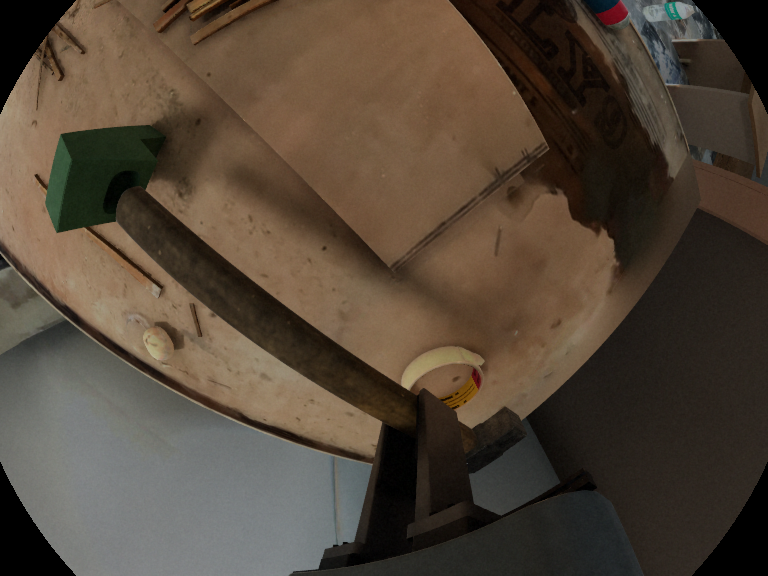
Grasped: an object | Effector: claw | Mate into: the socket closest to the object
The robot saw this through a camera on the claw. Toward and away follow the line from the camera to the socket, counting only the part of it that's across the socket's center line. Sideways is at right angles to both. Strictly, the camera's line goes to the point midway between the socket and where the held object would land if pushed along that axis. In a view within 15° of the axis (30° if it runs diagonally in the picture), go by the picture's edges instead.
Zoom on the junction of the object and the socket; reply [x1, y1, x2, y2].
[50, 140, 260, 350]
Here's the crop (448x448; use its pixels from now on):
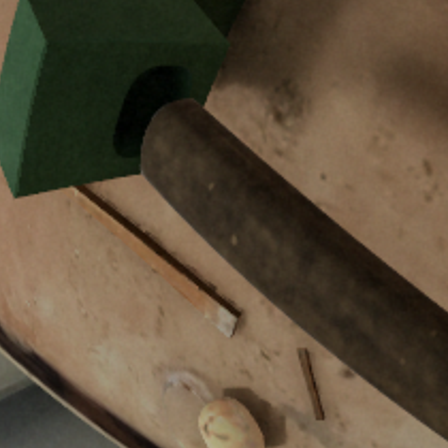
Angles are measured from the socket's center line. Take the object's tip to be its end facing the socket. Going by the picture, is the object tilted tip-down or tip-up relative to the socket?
tip-down
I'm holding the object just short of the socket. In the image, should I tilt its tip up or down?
Up
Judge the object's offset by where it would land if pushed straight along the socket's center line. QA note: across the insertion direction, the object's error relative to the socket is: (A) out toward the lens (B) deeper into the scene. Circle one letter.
A
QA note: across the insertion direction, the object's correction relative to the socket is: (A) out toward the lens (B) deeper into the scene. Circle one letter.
B
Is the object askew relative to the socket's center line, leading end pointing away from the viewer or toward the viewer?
toward
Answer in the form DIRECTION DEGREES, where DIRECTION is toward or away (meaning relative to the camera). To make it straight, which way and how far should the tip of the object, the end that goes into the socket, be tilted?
away 7
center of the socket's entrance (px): (152, 112)
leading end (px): (162, 131)
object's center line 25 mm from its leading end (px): (215, 183)
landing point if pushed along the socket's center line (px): (145, 107)
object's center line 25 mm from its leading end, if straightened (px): (202, 187)
